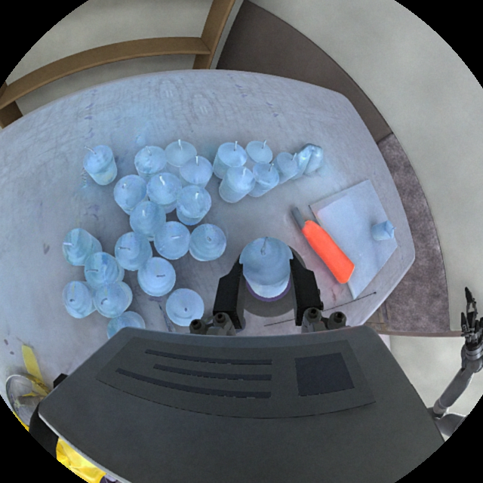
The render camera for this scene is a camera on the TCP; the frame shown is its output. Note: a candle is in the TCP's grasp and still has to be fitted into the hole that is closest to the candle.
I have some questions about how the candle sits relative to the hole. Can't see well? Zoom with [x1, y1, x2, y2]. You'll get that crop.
[210, 210, 330, 330]
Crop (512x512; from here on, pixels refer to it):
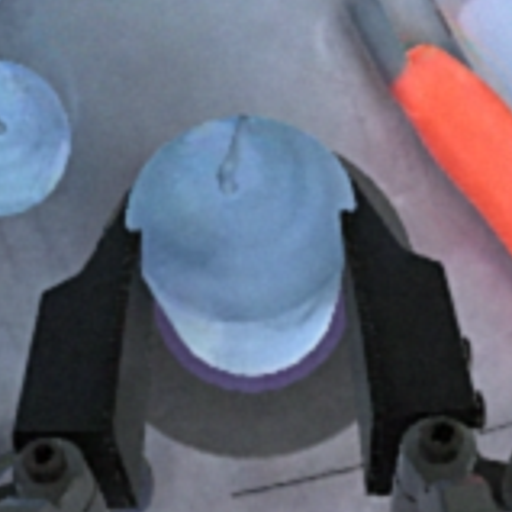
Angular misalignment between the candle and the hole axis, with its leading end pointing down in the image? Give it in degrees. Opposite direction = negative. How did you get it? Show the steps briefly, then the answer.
Leading end at (253, 300)
50 mm back along its center line: (235, 182)
If it were straight, that would be at (236, 259)
The difference has a component of 80.1 px up in the image
At about 6.48 px/mm, that's 80.1 / 6.48 = 12.4 mm
Its rear end leans asin(12.4 / 50) = 14° that way, so its leading end points down in the image
Answer: +14
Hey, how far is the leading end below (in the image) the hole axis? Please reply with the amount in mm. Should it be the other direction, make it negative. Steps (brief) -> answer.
Leading end at (253, 300), hole at (251, 291)
Gap along the axis ≈ 5.7 mm
Pushed straight in, it lands at (254, 303)
Its miss has a component of 11.9 px down in the image
Scale that way ≈ 4.64 px/mm
Offset = 11.9 / 4.64 = 2.6 mm
Answer: +2.6
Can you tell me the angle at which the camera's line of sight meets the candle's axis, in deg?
21°
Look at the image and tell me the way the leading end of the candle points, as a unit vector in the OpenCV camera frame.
[0.18, 0.54, 0.83]
